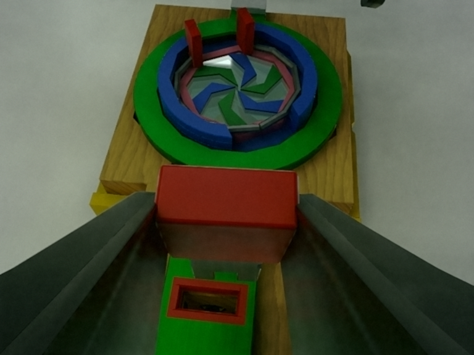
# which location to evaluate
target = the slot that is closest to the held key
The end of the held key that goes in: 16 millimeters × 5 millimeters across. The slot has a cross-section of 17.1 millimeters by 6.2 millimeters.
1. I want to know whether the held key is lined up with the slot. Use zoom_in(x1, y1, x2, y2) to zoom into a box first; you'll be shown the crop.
zoom_in(110, 145, 320, 355)
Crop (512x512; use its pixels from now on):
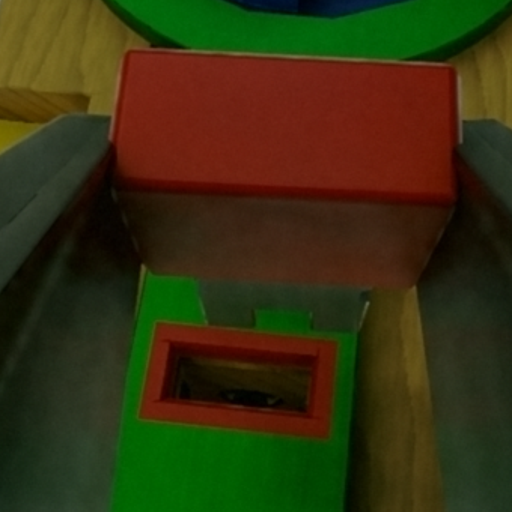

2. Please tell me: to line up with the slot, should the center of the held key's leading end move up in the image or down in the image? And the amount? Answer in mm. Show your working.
Bottom at [283, 314], slot at [240, 378]
Gap along the axis ≈ 16.3 mm
Pushed straight in, it lands at [286, 355]
Its miss has a component of 23.3 px up in the image
Scale that way ≈ 8.22 px/mm
Offset = 23.3 / 8.22 = 2.8 mm
Answer: 2.8 mm down

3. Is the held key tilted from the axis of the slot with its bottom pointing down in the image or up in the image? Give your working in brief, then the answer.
Bottom at [283, 314]
50 mm back along its center line: [287, 133]
If it were straight, that would be at [271, 81]
The difference has a component of 50.6 px down in the image
At about 13.46 px/mm, that's 50.6 / 13.46 = 3.8 mm
Its tail end leans asin(3.8 / 50) = 4° that way, so its bottom points up in the image
Answer: Up

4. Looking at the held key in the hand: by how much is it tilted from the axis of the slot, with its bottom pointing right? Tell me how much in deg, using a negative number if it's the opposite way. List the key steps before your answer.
Bottom at [283, 314]
50 mm back along its center line: [287, 133]
If it were straight, that would be at [271, 81]
The difference has a component of 16.9 px right
At about 15.46 px/mm, that's 16.9 / 15.46 = 1.1 mm
Its tail end leans asin(1.1 / 50) = 1° that way, so its bottom points left
Answer: -1

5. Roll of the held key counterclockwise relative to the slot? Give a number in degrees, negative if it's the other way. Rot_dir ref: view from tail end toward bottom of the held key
+3

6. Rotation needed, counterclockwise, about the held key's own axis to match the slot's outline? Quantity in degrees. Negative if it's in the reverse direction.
-3

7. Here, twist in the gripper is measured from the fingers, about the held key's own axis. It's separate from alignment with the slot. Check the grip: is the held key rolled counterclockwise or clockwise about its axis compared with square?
Clockwise

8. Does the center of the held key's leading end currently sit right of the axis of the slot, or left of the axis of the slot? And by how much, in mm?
5.6 mm right

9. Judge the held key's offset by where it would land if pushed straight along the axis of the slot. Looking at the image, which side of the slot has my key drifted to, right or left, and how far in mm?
Right, 5.6 mm

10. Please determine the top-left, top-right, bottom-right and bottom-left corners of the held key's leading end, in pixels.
[219, 296], [350, 302], [349, 333], [216, 327]

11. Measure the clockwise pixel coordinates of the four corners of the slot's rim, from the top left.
[173, 344], [314, 359], [308, 414], [164, 398]

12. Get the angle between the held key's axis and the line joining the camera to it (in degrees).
13

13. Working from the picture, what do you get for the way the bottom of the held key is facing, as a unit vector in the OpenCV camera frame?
[-0.03, 0.44, 0.90]

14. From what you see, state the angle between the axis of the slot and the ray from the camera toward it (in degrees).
14
